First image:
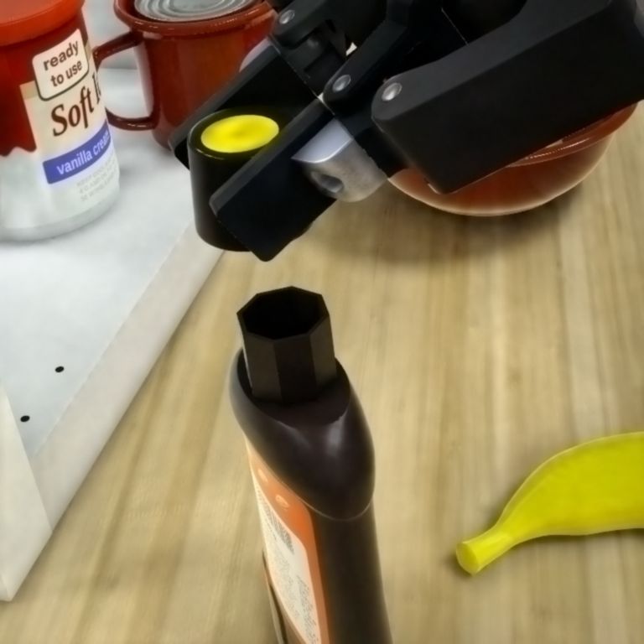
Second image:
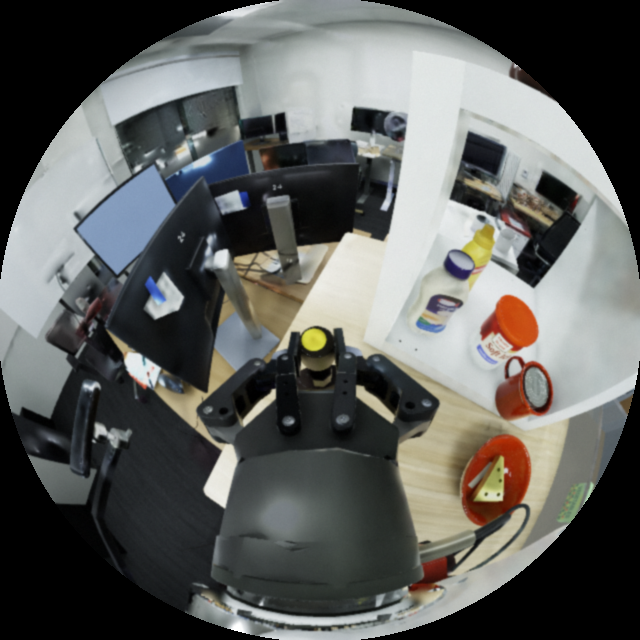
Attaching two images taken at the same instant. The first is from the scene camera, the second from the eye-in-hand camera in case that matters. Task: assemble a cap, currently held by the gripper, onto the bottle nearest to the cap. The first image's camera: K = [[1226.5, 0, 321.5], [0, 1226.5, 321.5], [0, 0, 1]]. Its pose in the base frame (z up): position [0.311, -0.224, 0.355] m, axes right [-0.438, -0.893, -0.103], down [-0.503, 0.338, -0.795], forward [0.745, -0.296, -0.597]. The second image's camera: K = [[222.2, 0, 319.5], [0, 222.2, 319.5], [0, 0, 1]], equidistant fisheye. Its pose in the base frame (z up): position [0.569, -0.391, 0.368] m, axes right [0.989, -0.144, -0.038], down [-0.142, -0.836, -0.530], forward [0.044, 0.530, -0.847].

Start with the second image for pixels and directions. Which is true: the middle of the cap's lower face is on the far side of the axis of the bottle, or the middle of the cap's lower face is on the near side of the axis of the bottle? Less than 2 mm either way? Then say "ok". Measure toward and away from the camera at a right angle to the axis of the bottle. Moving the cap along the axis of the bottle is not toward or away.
Far side
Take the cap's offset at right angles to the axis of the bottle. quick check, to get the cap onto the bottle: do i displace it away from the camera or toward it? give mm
toward the camera, 3.2 mm
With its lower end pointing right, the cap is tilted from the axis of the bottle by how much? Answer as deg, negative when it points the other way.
0
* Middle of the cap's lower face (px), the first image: [256, 219]
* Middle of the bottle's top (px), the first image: [282, 313]
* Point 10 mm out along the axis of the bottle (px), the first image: [278, 284]
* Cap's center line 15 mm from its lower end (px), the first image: [248, 168]
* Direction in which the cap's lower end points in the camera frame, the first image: [0.10, 0.80, 0.59]
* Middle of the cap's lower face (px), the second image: [317, 353]
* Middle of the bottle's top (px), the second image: [319, 369]
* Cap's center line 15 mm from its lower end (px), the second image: [317, 346]
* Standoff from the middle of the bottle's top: 32.1 mm
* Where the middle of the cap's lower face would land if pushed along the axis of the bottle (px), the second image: [319, 366]
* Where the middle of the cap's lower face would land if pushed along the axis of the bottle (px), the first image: [271, 317]
